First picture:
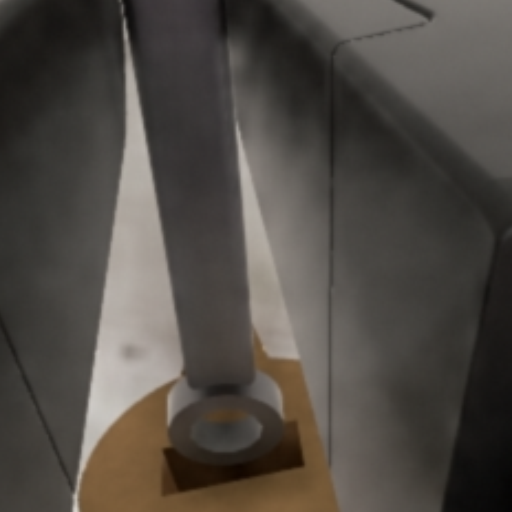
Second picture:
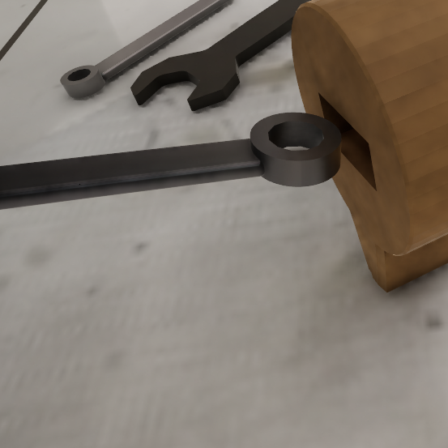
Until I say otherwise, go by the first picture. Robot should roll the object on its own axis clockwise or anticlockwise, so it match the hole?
anticlockwise

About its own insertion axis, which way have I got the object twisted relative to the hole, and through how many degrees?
Clockwise, through 3 degrees.

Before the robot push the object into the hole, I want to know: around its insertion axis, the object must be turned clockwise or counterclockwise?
Counterclockwise

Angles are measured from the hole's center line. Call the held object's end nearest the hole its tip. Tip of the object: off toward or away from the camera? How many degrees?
Away, 13°

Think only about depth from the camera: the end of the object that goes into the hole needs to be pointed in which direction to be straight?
Toward the camera

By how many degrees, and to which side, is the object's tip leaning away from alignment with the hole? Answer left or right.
5 degrees, left

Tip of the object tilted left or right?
Left

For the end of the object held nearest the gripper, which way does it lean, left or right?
right
